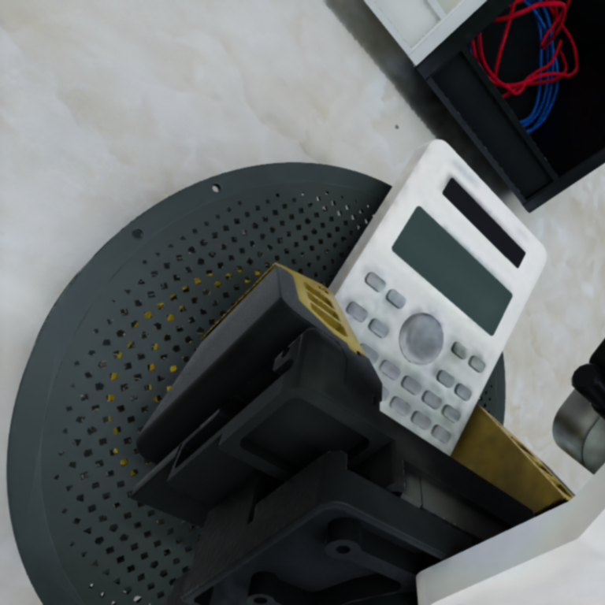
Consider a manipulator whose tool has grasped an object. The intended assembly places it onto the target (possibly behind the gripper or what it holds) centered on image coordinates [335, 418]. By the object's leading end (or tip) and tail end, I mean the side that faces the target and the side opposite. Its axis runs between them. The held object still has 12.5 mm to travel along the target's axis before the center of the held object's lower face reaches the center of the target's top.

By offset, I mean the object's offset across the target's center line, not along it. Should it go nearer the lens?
Yes
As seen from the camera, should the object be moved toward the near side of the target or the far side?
near
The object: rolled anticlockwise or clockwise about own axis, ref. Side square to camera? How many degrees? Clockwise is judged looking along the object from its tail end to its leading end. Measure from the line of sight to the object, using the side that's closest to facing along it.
clockwise, 25 degrees
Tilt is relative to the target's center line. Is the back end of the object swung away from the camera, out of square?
No
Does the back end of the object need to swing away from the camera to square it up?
Yes
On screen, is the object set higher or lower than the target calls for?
higher
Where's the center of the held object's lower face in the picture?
(395, 354)
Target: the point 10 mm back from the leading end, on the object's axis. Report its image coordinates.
(408, 356)
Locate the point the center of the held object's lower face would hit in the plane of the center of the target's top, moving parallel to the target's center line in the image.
(377, 352)
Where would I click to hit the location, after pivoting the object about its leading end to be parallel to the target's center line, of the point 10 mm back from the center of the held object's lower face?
(410, 357)
